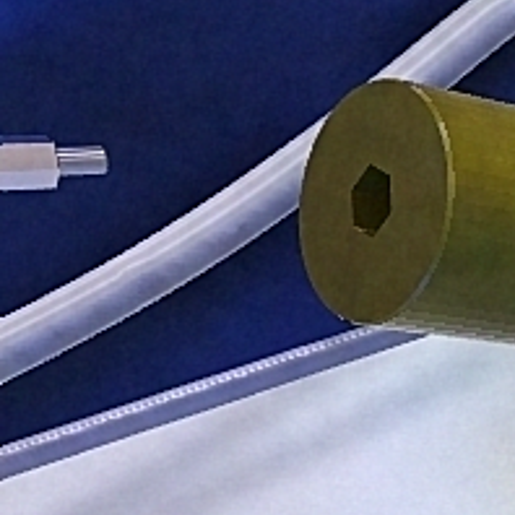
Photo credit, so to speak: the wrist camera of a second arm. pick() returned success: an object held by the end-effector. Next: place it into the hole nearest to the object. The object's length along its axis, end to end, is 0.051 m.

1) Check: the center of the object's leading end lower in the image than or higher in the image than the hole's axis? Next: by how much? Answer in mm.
Lower, 0.6 mm

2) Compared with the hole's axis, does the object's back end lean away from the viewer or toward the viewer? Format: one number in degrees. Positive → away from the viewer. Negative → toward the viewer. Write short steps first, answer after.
If it were straight, the object would be seen about 62° from end-on
It's seen about 74° from end-on
Its back end leans 74 - 62 = 12° away from the viewer, so its leading end points toward the viewer
=> 12

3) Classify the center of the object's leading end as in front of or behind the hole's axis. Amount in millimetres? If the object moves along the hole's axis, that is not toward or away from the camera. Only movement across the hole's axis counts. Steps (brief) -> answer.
Leading end at (104, 159), hole at (371, 201)
Gap along the axis ≈ 34.3 mm
Pushed straight in, it lands at (393, 210)
Its miss has a component of 23.6 px toward the viewer
Scale that way ≈ 5.18 px/mm
Offset = 23.6 / 5.18 = 4.6 mm
=> In front, 4.6 mm

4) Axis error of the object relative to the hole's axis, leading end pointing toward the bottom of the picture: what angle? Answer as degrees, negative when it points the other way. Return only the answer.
-13
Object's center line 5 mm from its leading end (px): (51, 161)
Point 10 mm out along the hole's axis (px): (293, 187)
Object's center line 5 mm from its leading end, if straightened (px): (56, 151)
